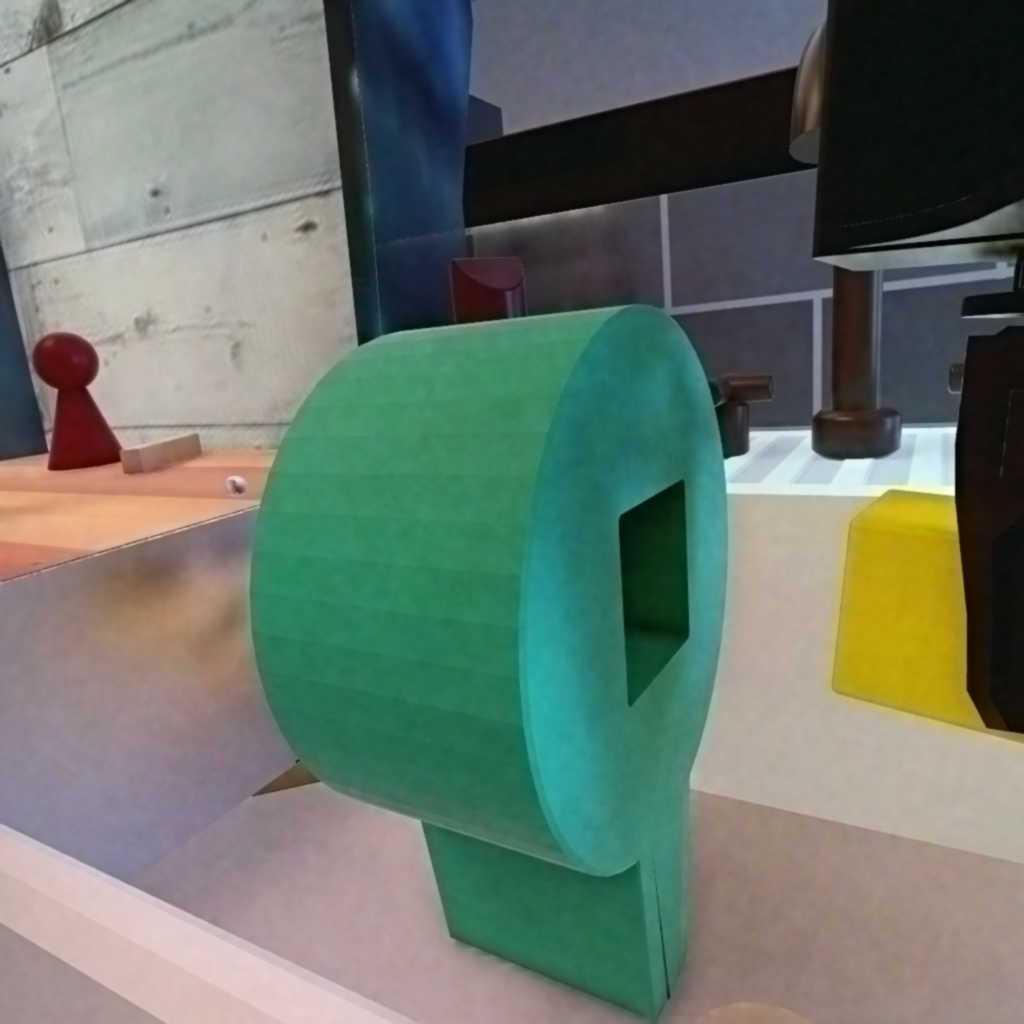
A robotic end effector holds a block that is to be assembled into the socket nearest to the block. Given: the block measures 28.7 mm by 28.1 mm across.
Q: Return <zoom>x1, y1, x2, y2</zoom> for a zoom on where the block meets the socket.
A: <zoom>490, 390, 1020, 920</zoom>
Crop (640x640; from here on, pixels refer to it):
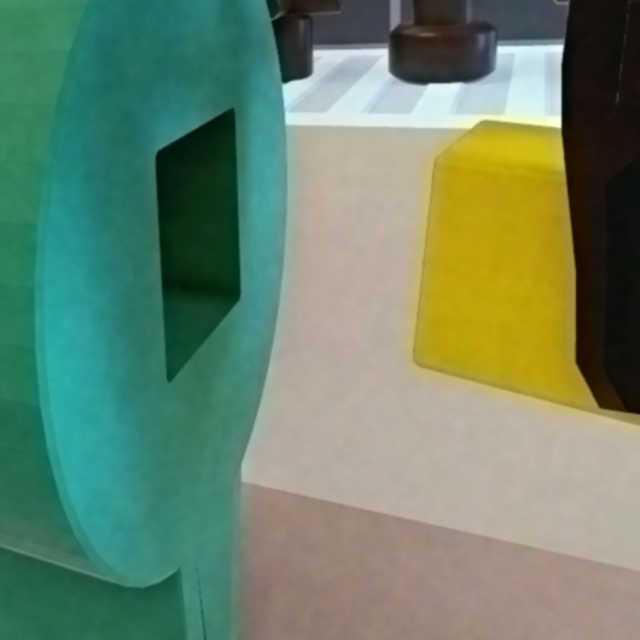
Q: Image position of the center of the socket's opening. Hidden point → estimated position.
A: (203, 234)
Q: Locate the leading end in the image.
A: (446, 234)
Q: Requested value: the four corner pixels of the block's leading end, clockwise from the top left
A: (432, 154), (479, 117), (457, 297), (408, 367)
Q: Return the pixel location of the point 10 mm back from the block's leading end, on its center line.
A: (528, 249)
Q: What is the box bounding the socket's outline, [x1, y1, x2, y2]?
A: [154, 106, 241, 386]
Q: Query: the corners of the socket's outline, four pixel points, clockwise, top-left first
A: (154, 152), (234, 106), (241, 298), (167, 386)
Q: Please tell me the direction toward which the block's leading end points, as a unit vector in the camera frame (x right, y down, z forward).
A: [-0.80, -0.14, 0.58]
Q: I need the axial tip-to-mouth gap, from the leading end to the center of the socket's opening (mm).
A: 33.5
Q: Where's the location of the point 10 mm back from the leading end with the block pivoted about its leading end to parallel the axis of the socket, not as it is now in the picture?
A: (530, 241)
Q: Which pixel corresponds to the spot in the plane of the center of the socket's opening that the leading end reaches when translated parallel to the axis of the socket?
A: (210, 215)
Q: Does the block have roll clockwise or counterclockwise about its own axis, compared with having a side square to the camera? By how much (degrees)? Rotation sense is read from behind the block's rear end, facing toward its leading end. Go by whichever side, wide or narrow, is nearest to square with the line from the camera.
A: 17° counterclockwise
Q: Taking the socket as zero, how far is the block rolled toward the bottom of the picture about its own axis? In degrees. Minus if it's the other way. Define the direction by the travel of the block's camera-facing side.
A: -2
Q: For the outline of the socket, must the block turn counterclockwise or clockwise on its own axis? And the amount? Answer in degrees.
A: 2° counterclockwise
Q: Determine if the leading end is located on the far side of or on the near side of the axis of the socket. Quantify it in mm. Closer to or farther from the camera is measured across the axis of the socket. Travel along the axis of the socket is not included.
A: 2.4 mm to the far side
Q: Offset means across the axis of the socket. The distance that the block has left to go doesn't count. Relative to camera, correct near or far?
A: Near
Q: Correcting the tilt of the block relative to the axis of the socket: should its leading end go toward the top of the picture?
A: No
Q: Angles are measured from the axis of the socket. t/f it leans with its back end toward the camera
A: true
